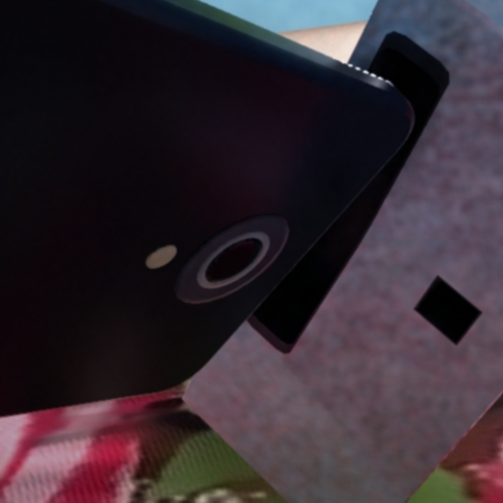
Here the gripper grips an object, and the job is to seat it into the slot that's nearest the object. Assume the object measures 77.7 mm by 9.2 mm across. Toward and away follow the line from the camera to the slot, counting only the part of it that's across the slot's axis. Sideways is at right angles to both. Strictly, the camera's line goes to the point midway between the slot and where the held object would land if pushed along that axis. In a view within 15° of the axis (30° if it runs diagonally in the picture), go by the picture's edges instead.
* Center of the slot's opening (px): (333, 215)
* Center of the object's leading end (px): (292, 245)
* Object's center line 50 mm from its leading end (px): (86, 230)
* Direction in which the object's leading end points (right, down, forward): [0.49, 0.19, 0.85]
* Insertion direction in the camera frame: [0.50, -0.32, 0.81]
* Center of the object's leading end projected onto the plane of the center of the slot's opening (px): (333, 213)
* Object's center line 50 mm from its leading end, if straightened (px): (89, 399)

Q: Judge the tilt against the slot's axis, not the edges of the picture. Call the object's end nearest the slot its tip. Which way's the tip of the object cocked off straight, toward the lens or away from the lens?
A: Away

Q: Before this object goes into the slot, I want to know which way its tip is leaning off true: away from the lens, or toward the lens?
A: Away from the lens

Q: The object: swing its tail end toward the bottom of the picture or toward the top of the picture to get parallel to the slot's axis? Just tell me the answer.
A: Down

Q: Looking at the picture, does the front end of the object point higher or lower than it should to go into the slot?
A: lower

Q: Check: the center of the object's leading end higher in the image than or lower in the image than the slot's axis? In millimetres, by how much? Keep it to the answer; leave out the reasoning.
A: Higher, 0.2 mm

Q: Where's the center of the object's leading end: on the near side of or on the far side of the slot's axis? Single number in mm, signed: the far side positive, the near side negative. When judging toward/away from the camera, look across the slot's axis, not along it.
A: -0.3

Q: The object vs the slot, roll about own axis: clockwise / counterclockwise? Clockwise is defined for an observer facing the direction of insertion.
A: Clockwise
